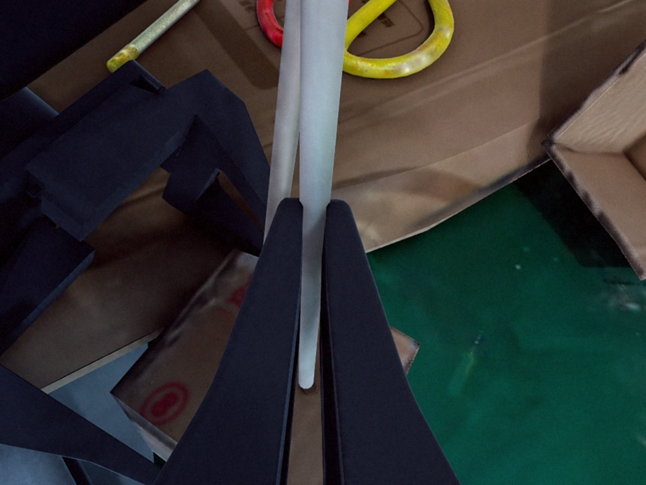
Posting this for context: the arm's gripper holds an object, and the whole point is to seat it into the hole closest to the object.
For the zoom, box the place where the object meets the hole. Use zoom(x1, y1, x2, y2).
zoom(260, 320, 360, 420)
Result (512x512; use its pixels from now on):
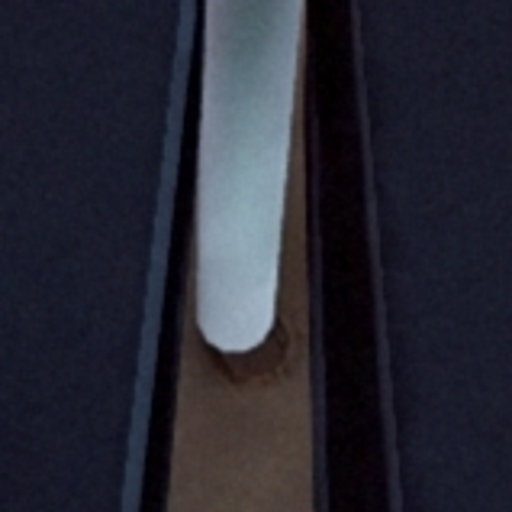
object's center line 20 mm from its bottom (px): (239, 224)
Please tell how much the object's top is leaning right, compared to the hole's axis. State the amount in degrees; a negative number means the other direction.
-2.4
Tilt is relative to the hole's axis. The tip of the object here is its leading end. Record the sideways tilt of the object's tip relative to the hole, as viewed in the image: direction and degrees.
Right, 2.4°
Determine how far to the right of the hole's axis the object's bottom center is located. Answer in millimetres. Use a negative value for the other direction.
-1.5
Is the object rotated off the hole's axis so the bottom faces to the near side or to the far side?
far side
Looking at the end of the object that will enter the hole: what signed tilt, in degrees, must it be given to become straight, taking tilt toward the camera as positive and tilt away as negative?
4.5°
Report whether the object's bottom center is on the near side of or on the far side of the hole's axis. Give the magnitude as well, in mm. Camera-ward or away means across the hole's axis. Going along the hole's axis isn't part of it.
0.4 mm to the near side
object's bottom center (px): (234, 316)
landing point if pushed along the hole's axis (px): (229, 341)
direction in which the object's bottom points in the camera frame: [-0.04, 0.49, 0.87]
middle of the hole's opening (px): (253, 341)
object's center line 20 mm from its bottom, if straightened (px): (259, 201)
